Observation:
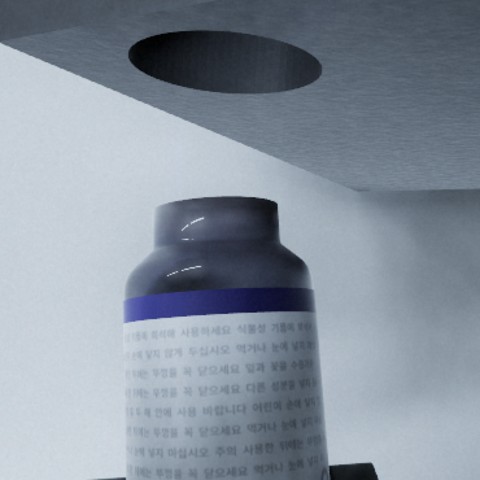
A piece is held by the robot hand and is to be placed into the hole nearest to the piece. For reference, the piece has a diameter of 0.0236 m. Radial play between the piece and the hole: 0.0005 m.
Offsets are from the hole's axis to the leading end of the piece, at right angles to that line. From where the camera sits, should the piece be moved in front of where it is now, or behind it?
in front
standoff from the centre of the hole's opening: 17.9 mm
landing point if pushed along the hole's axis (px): (226, 75)
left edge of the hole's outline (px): (128, 57)
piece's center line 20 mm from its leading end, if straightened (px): (201, 371)
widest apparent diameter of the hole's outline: 194 px
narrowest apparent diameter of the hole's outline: 61 px
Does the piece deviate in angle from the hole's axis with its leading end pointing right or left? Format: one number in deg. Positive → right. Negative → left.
-7
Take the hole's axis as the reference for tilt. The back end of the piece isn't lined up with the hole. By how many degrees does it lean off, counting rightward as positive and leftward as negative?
+7°
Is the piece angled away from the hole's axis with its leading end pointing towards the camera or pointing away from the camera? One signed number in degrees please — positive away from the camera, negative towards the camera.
+3
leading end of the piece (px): (215, 209)
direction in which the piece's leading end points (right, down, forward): [-0.06, -0.96, 0.26]
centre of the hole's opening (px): (225, 65)
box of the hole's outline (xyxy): [128, 30, 321, 94]
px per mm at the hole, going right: 7.8
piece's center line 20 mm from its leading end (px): (223, 371)
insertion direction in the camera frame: [0.08, -0.97, 0.21]
